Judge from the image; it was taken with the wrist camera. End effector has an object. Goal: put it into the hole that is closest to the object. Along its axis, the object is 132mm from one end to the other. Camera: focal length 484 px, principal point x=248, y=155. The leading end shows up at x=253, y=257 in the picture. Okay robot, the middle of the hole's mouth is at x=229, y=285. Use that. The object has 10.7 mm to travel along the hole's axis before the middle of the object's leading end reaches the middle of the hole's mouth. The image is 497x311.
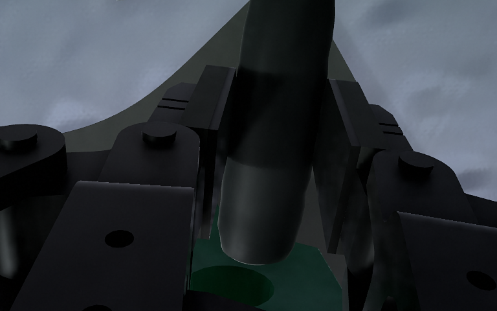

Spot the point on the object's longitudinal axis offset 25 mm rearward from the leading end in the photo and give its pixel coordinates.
x=266, y=178
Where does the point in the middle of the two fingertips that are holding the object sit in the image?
x=276, y=124
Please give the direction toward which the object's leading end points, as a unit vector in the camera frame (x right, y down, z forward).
[-0.13, 0.89, 0.43]
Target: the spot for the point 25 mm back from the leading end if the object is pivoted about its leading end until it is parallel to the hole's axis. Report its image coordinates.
x=262, y=174
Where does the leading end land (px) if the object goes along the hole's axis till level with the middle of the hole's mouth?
x=249, y=289
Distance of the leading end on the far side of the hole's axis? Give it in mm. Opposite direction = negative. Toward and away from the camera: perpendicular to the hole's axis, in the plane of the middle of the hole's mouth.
-0.8
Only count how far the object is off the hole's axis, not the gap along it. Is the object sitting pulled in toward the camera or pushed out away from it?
Pulled in toward the camera, 0.8 mm.
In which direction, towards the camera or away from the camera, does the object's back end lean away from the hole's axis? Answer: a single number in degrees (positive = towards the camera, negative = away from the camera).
5
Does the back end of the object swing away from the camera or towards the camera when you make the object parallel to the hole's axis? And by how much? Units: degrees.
5 degrees away
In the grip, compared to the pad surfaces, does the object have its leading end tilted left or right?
Left
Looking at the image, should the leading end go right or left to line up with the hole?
Left
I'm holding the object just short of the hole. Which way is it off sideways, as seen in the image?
Right.
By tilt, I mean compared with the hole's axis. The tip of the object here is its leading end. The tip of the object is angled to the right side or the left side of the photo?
It is angled to the left side.
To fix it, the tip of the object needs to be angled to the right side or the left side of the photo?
It needs to be angled to the right side.
